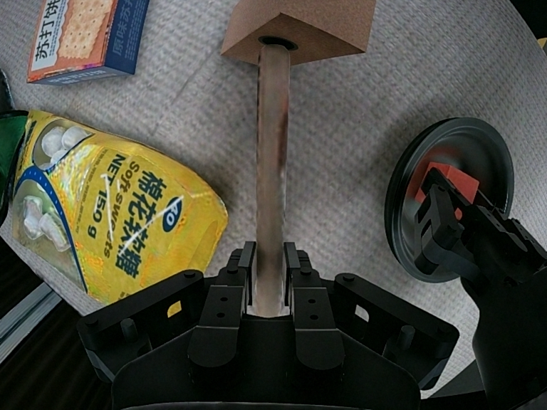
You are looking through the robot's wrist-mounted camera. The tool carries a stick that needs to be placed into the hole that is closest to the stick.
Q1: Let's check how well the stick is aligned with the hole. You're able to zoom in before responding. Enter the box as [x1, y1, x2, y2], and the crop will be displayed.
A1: [190, 0, 350, 160]
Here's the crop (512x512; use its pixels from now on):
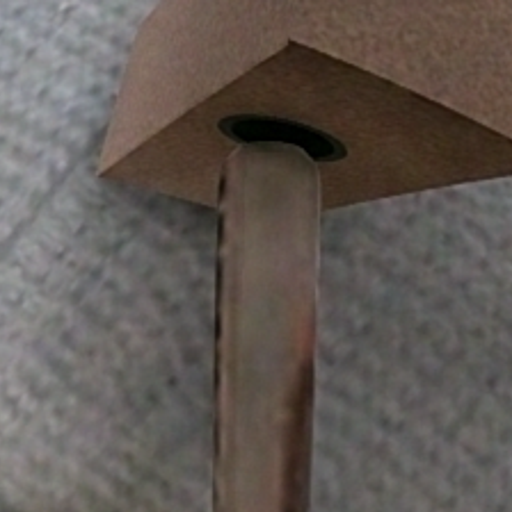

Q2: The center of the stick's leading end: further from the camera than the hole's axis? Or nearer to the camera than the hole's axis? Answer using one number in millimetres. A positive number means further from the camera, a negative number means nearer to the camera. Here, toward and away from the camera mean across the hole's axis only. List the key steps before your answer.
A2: Leading end at [270, 151], hole at [282, 139]
Gap along the axis ≈ 2.4 mm
Pushed straight in, it lands at [273, 138]
Its miss has a component of 1.7 px further from the camera
Scale that way ≈ 1.72 px/mm
Offset = 1.7 / 1.72 = 1.0 mm
Final answer: 1.0

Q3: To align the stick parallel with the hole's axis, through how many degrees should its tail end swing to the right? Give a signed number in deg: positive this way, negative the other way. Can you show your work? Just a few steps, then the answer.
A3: Leading end at [270, 151]
50 mm back along its center line: [262, 443]
If it were straight, that would be at [200, 435]
The difference has a component of 62.0 px to the right
At about 6.08 px/mm, that's 62.0 / 6.08 = 10.2 mm
Its tail end leans asin(10.2 / 50) = 12° that way, so its leading end points to the left
Final answer: -12

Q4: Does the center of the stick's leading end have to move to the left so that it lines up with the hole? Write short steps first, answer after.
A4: Leading end at [270, 151], hole at [282, 139]
Gap along the axis ≈ 2.4 mm
Pushed straight in, it lands at [273, 138]
Its miss has a component of 8.9 px to the left
Scale that way ≈ 6.09 px/mm
Offset = 8.9 / 6.09 = 1.5 mm
Final answer: no
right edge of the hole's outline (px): [334, 151]
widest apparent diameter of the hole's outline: 107 px
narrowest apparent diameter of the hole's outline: 30 px
